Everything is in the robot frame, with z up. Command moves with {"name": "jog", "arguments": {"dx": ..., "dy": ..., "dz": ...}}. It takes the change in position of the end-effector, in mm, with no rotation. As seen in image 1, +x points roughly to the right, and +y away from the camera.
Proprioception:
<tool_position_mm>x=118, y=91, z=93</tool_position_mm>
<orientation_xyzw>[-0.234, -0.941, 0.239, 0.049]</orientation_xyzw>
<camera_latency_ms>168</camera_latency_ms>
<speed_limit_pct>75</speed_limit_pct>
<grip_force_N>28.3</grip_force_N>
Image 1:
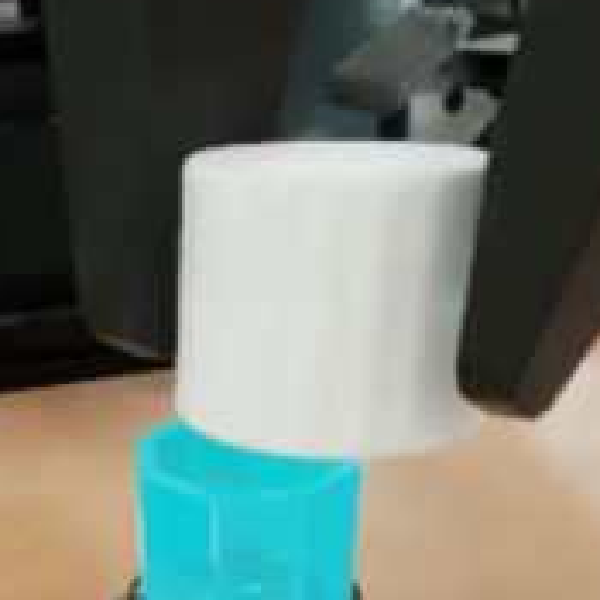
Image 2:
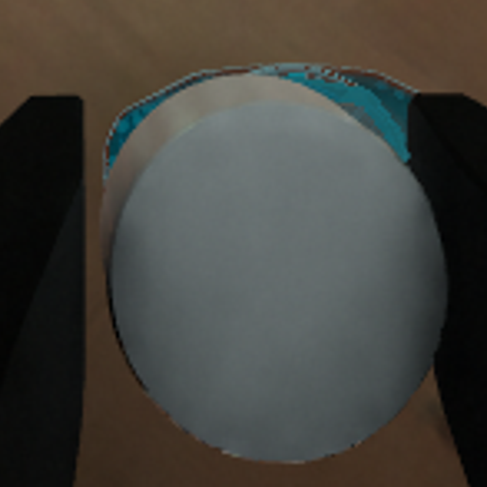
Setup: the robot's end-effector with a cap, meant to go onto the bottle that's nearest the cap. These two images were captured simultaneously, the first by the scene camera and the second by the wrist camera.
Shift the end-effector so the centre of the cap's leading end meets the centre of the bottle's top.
{"name": "jog", "arguments": {"dx": -6, "dy": 0, "dz": -4}}
